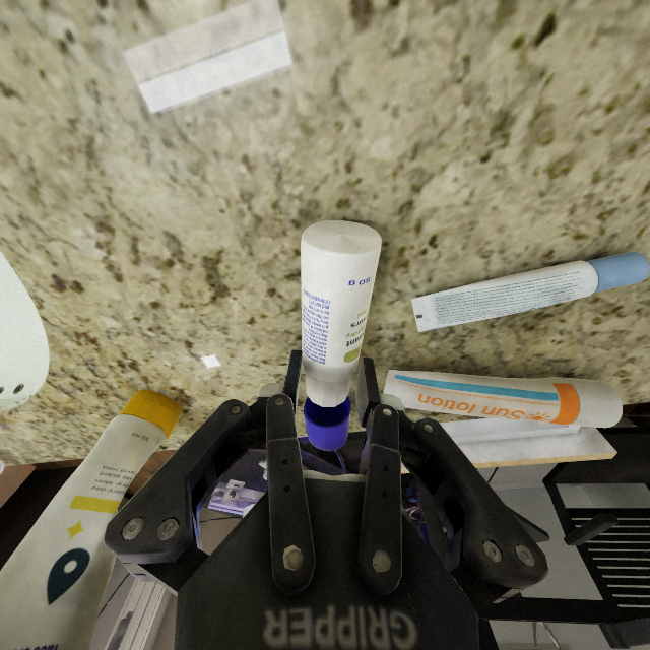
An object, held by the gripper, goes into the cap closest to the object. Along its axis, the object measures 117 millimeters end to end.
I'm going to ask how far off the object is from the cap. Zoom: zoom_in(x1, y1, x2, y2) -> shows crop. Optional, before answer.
zoom_in(210, 220, 450, 460)
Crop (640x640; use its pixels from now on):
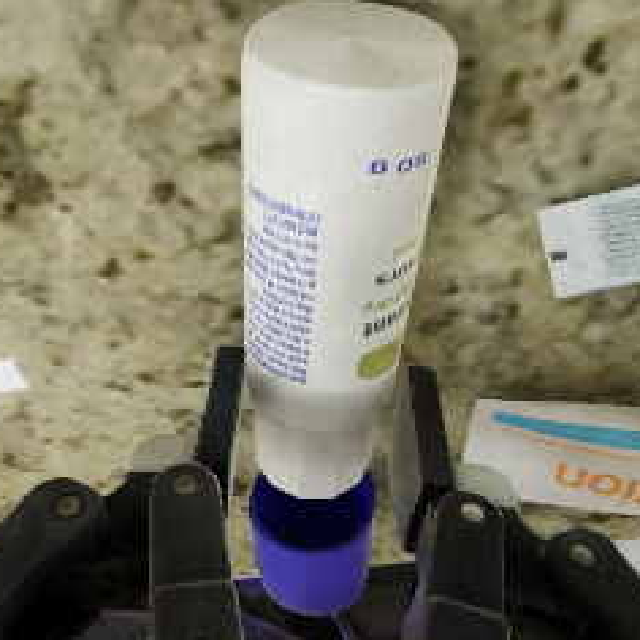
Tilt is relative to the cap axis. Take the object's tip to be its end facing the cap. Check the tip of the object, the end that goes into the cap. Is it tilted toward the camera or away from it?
Away from it
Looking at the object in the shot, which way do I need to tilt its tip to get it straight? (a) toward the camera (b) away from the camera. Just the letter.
a
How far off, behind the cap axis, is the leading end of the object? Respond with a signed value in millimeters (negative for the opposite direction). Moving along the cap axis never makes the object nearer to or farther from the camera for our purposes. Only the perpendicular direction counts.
3.4
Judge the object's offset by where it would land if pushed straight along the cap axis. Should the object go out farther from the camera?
No
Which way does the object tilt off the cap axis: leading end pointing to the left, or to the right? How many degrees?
Left, 4°
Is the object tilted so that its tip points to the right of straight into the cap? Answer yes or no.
no
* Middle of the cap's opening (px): (312, 496)
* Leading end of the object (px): (312, 447)
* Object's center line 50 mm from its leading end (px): (324, 322)
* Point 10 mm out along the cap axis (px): (312, 474)
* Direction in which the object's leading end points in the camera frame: [-0.05, 0.74, 0.67]
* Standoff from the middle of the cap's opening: 17.6 mm
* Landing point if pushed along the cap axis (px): (313, 486)
